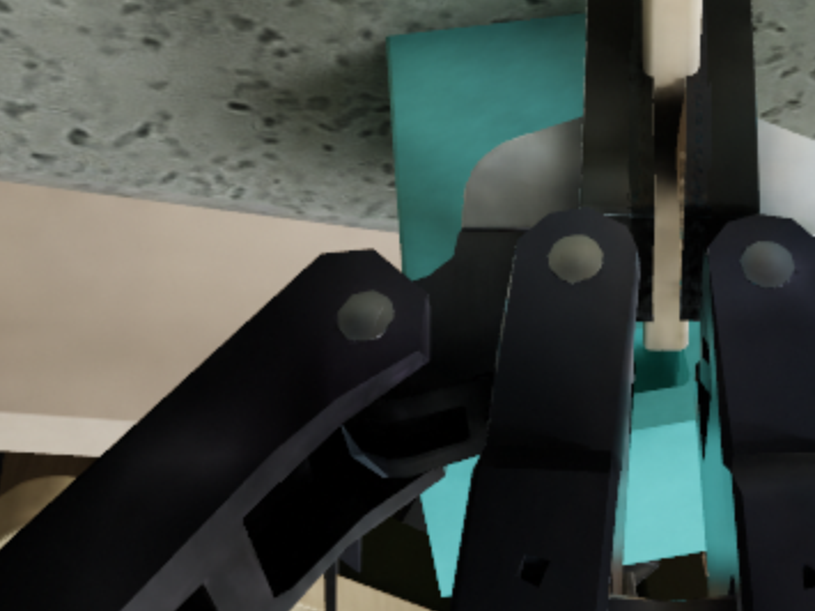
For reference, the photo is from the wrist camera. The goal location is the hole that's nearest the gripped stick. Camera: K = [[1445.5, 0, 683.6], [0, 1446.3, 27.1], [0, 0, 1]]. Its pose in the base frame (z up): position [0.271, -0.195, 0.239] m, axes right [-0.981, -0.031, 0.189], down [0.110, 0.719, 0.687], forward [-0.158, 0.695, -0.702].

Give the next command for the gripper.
Swing the gripped stick's rear end 7° away from the camera, pivoting on its leading end. Twist it 10° counterclockwise, as seen from its rear end. Shift the gripped stick 2 mm left and 2 mm away from the camera. Then push it straight in.

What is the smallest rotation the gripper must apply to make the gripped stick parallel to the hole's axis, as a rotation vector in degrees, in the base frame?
[7, 0, -2]

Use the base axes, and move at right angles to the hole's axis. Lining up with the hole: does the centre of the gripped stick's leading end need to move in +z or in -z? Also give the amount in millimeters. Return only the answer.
-z, 2 mm

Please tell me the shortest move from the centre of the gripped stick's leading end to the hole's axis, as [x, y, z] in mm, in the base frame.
[1.8, 0.0, -1.9]

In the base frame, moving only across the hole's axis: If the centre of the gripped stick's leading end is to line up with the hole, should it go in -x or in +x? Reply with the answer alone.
+x

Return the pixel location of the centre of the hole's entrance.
(649, 358)

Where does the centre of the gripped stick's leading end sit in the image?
(665, 331)

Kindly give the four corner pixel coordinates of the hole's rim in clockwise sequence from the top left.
(607, 333), (677, 322), (692, 384), (619, 396)

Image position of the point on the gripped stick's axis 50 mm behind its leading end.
(669, 125)

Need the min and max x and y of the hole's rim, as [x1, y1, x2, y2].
[607, 322, 692, 396]

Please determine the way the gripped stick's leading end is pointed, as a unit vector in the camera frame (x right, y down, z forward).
[-0.02, 0.63, 0.78]

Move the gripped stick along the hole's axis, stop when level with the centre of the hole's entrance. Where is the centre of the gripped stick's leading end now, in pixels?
(664, 367)

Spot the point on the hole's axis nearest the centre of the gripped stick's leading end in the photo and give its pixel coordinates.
(649, 321)

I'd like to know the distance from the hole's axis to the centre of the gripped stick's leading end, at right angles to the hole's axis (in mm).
3 mm
